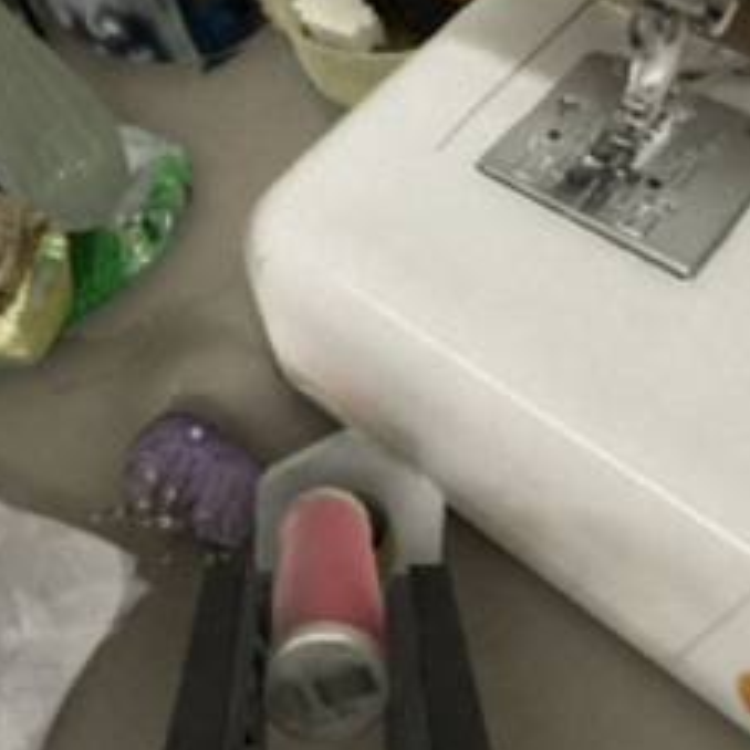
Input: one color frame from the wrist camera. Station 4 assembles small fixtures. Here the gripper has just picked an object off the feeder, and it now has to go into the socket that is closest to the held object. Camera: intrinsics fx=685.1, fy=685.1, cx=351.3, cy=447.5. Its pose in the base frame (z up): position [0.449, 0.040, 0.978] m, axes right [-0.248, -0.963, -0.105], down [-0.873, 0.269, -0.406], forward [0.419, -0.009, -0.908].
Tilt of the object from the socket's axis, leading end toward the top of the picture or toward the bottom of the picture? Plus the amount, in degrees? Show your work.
Leading end at (324, 528)
50 mm back along its center line: (325, 663)
If it were straight, that would be at (322, 590)
The difference has a component of 76.3 px toward the bottom of the picture
At about 6.06 px/mm, that's 76.3 / 6.06 = 12.6 mm
Its tail end leans asin(12.6 / 50) = 15° that way, so its leading end points toward the top of the picture
=> up, 15°
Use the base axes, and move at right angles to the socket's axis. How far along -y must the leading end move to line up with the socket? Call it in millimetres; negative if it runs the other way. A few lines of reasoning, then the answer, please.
Move right ≈ 5.9 mm, along [-0.23, -0.96, -0.13]
Move toward the bottom of the picture ≈ 5.5 mm, along [-0.84, 0.27, -0.48]
y: 5.9 × -0.96 + 5.5 × 0.27 = -4.2 mm
=> 4.2
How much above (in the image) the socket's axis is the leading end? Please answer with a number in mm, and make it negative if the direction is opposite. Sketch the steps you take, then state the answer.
Leading end at (324, 528), socket at (348, 542)
Gap along the axis ≈ 10.6 mm
Pushed straight in, it lands at (325, 520)
Its miss has a component of 21.8 px toward the top of the picture
Scale that way ≈ 3.99 px/mm
Offset = 21.8 / 3.99 = 5.5 mm
=> 5.5
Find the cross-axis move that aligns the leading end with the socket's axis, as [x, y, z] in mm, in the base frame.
[-5.9, -4.2, -3.4]
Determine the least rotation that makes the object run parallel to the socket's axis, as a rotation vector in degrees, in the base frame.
[3, 14, 2]
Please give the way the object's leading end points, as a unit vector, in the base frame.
[0.69, -0.06, -0.72]
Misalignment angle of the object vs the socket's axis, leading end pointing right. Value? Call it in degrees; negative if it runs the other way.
-1
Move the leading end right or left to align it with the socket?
right
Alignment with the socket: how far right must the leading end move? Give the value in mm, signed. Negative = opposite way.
5.9
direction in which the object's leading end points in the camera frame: [-0.04, -0.33, 0.94]
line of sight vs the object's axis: 26°
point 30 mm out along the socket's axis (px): (352, 573)
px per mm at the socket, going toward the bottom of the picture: 4.0
